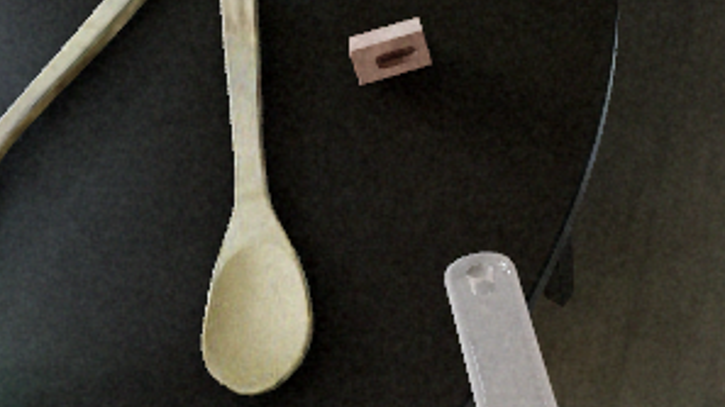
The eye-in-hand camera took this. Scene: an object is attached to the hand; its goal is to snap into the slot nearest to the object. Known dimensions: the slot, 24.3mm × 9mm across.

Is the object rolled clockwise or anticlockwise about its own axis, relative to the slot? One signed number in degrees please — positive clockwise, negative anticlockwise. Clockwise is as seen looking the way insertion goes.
+5
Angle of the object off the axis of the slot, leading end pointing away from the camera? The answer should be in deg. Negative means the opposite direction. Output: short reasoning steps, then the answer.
Leading end at [475, 259]
50 mm back along its center line: [503, 355]
If it were straight, that would be at [501, 352]
The difference has a component of 3.2 px further from the camera
At about 3.11 px/mm, that's 3.2 / 3.11 = 1.0 mm
Its rear end leans asin(1.0 / 50) = 1° that way, so its leading end points nearer to the camera
Answer: -1
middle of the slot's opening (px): [396, 57]
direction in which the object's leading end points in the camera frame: [-0.12, -0.43, 0.90]
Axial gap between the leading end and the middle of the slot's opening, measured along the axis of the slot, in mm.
Can't tell exactly from this far: about 223 to 274 mm. A closer look would help.
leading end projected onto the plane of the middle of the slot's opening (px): [418, 51]
